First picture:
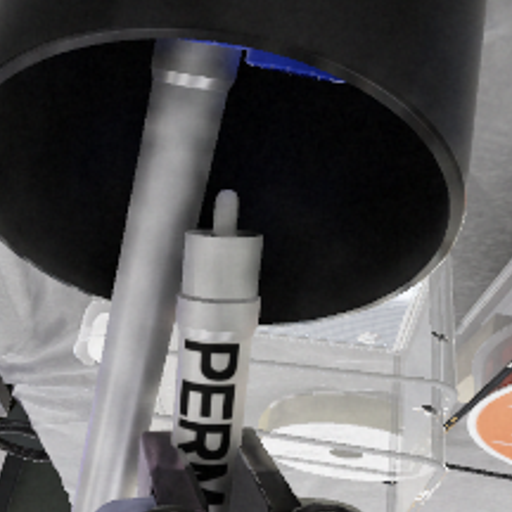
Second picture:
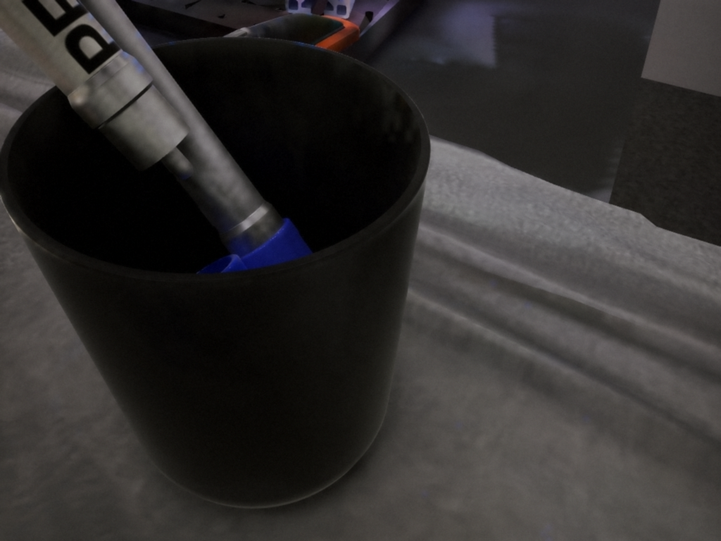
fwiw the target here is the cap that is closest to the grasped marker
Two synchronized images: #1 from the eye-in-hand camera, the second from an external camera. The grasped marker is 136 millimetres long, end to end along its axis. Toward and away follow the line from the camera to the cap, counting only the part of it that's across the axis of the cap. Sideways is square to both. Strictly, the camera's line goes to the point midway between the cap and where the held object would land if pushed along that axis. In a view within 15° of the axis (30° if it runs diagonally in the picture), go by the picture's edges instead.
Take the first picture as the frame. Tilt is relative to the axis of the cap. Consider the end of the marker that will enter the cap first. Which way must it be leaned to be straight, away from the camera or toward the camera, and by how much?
Toward the camera, 2.4°

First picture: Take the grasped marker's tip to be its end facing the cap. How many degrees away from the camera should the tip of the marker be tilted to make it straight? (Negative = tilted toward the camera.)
-2.4°

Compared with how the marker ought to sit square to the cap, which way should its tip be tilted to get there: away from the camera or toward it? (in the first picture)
Toward it

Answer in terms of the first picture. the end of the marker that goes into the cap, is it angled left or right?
left

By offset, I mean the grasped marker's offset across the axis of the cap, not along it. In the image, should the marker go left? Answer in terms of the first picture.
No

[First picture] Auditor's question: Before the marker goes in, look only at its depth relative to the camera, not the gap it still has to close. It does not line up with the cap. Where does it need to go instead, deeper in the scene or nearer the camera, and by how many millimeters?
Deeper in the scene, 10.0 mm

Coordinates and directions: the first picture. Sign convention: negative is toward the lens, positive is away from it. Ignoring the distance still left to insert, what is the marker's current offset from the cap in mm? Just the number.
-10.0
